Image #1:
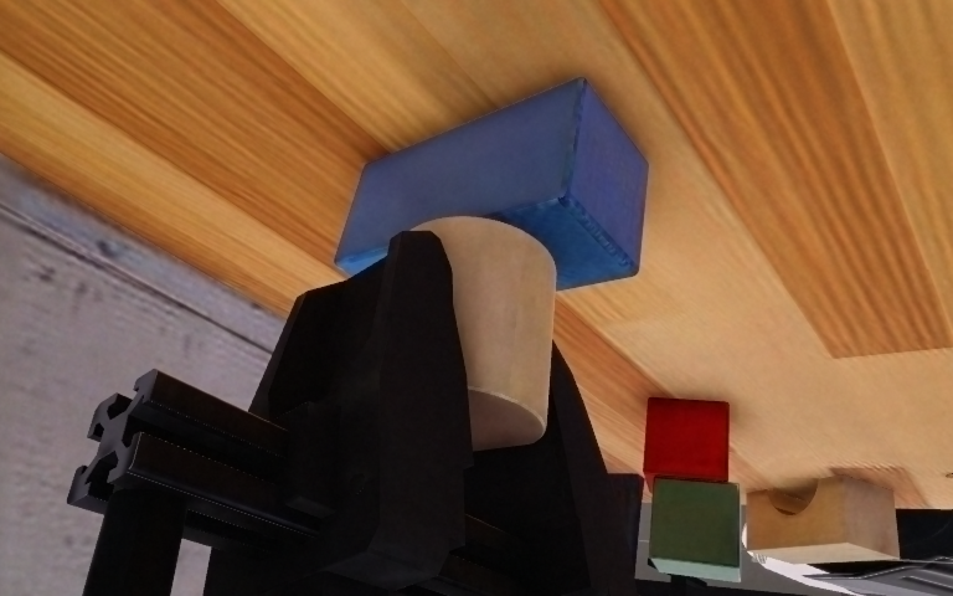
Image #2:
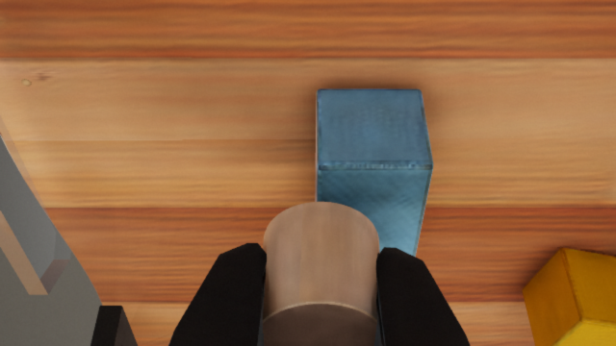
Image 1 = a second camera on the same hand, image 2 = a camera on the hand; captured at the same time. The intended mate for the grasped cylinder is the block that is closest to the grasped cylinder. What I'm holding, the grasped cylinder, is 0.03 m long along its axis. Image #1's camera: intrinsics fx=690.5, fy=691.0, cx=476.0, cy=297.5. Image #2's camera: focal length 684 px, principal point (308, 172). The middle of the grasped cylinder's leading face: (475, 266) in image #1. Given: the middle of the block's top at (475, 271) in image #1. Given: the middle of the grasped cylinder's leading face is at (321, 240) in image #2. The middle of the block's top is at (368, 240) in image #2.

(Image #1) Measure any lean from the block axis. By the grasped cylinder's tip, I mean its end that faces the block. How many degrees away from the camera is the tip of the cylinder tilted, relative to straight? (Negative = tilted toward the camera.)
5°
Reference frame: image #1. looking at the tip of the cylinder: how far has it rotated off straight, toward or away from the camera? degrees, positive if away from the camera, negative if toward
+5°
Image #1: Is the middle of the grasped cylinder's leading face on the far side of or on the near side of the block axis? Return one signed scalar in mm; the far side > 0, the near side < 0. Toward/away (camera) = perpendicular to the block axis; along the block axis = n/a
-17.9
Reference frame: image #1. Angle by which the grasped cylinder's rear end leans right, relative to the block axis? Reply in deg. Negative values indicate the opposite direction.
3
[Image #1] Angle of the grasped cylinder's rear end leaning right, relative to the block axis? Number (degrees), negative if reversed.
3
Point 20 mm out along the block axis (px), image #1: (457, 359)
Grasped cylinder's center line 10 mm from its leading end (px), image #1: (468, 313)
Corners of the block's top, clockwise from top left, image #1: (329, 265), (564, 196), (641, 278), (415, 322)
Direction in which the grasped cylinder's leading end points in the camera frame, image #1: [0.12, -0.84, 0.53]
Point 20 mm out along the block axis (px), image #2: (372, 303)
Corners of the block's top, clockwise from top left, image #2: (316, 165), (435, 165), (408, 298), (315, 298)
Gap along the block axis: 9.0 mm
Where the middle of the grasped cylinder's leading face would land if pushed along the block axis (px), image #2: (320, 212)
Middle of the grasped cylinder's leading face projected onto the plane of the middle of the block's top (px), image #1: (483, 224)
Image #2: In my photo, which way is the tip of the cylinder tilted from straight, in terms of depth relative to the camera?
Away from the camera
